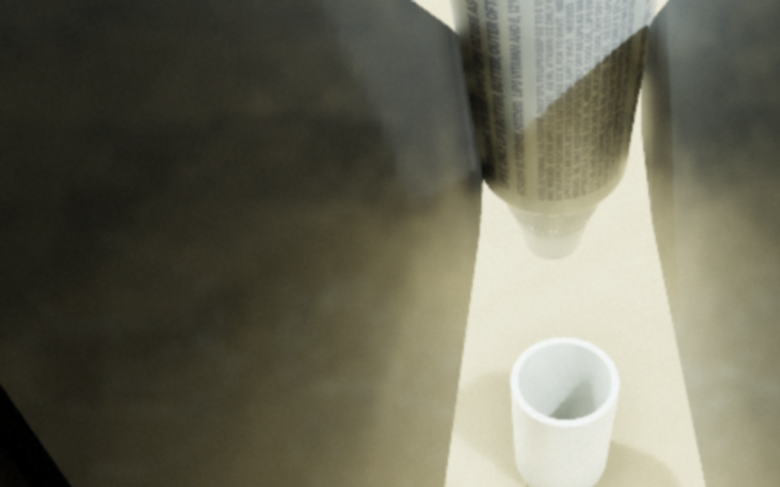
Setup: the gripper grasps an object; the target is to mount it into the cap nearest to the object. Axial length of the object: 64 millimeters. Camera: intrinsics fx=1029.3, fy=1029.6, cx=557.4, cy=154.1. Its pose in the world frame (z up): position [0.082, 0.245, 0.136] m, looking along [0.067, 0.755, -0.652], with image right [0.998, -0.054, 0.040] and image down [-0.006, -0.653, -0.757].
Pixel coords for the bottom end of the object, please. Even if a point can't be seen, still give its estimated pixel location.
x=552, y=237

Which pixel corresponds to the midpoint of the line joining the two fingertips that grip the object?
x=552, y=86

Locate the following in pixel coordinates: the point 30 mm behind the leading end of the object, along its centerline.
x=555, y=61

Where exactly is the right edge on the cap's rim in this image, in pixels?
x=611, y=383

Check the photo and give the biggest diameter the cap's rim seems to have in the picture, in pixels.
93 px

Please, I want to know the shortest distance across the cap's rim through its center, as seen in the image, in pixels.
76 px

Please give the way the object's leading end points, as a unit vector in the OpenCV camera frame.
[-0.01, 0.61, 0.79]

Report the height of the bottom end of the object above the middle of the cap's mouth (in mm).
30.7 mm

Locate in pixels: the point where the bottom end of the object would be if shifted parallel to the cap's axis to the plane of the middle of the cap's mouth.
x=544, y=397

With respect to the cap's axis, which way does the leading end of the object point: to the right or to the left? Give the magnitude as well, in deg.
Right, 1 degree

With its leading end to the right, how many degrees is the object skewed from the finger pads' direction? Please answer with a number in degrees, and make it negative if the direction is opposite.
-3

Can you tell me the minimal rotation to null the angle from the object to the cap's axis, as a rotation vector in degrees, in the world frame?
[-12, 2, 0]

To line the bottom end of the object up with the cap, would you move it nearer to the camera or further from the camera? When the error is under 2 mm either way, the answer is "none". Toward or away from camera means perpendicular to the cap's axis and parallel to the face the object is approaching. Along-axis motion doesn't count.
Further

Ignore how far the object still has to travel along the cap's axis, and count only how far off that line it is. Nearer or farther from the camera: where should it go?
farther

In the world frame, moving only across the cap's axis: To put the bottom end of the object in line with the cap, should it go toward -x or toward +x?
+x

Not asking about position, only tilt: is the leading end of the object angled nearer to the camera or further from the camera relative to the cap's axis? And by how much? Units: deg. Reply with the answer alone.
Further, 12 degrees

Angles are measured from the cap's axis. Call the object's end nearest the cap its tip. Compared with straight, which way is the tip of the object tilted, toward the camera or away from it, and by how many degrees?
Away from the camera, 12°

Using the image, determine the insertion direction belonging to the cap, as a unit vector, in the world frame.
[0.00, 0.00, -1.00]
